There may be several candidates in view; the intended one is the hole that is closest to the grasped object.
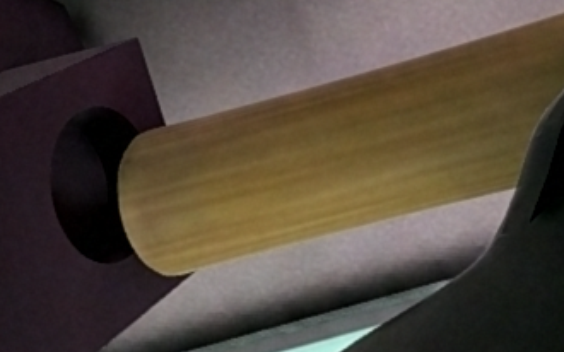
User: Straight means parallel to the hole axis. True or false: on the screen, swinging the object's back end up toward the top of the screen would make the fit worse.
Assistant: True

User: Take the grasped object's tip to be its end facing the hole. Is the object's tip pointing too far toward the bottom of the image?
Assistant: Yes

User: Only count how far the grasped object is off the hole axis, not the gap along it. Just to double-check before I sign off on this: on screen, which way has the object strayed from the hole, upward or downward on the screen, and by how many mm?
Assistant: Downward, 5 mm

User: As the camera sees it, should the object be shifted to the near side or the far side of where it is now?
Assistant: the near side

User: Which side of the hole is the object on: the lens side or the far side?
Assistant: the far side

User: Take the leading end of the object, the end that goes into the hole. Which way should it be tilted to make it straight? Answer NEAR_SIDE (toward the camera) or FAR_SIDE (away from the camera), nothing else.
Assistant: FAR_SIDE

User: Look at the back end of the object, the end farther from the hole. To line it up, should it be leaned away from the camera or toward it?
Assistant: Toward it
